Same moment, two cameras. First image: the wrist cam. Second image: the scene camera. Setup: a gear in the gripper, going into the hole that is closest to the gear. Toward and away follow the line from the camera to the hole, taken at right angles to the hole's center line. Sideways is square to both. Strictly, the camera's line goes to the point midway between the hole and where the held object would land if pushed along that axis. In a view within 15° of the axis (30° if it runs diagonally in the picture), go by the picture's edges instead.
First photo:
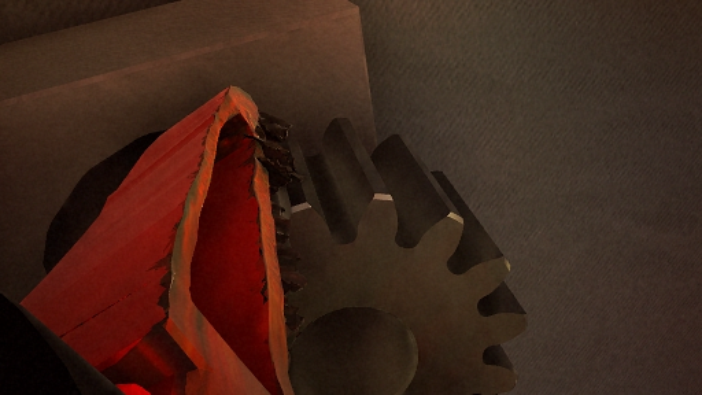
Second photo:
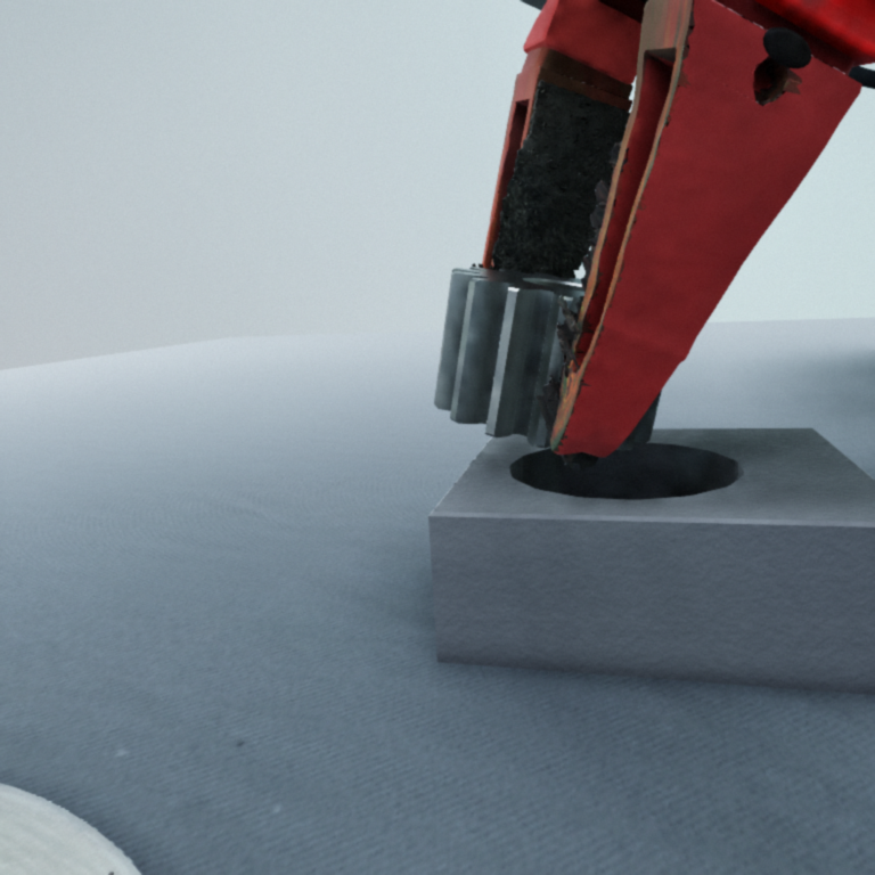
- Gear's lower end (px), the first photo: [319, 258]
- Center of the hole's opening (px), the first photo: [198, 263]
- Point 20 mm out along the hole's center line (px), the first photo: [235, 338]
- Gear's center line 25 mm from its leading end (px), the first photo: [351, 363]
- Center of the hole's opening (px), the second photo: [621, 466]
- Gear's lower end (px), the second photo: [540, 415]
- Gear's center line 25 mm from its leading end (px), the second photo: [563, 286]
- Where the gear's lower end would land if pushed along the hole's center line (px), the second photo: [541, 466]
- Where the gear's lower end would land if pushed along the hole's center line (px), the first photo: [294, 226]
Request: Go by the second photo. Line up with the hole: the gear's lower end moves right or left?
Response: Right
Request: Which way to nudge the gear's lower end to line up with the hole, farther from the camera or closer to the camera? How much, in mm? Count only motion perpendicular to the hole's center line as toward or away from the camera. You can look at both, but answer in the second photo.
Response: Closer, 0.1 mm
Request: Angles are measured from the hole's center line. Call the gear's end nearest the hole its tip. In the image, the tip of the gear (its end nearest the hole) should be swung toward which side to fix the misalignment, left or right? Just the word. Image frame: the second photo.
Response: right
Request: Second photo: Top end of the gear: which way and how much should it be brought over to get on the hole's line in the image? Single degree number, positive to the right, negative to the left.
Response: -12°
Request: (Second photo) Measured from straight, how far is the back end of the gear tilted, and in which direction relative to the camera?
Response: 4°, toward the camera
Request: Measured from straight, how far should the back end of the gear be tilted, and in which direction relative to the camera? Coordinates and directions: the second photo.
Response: 4°, away from the camera
